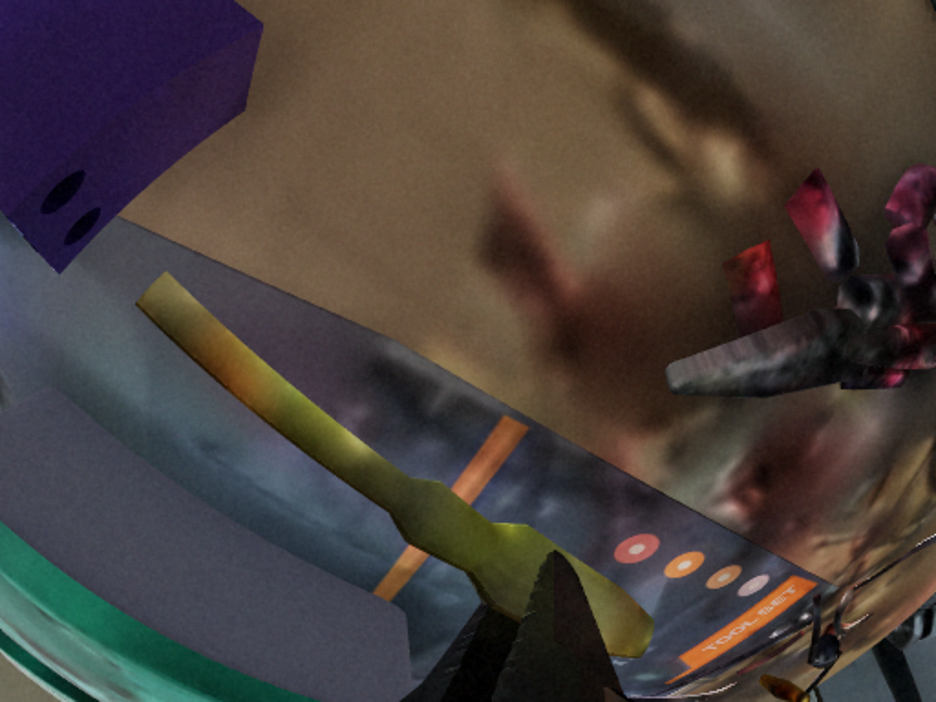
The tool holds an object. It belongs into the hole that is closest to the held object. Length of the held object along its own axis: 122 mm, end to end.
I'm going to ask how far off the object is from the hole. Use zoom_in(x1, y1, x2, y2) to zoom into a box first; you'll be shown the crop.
zoom_in(0, 130, 340, 470)
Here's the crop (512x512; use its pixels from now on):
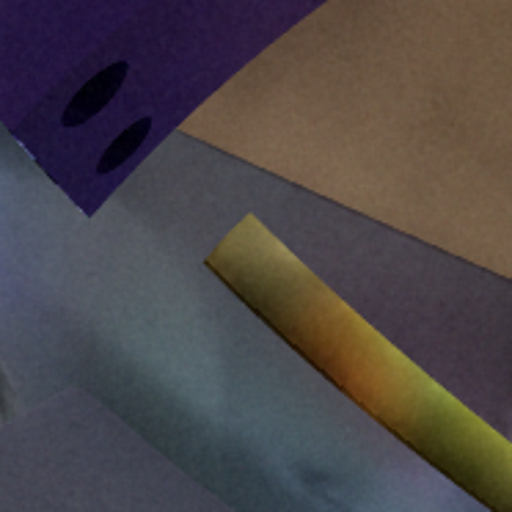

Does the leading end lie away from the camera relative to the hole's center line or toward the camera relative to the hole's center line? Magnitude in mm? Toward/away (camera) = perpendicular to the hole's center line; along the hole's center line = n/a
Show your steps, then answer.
Leading end at [225, 236], hole at [95, 94]
Gap along the axis ≈ 20.4 mm
Pushed straight in, it lands at [102, 102]
Its miss has a component of 10.4 px away from the camera
Scale that way ≈ 5.28 px/mm
Offset = 10.4 / 5.28 = 2.0 mm
Answer: away, 2.0 mm
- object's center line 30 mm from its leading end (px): [464, 452]
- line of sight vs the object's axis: 72°
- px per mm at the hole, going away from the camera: 5.4
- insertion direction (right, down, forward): [-0.70, -0.65, -0.31]
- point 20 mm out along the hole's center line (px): [217, 228]
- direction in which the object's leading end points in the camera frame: [-0.69, -0.65, -0.31]
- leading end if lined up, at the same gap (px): [219, 231]
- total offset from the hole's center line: 2.0 mm
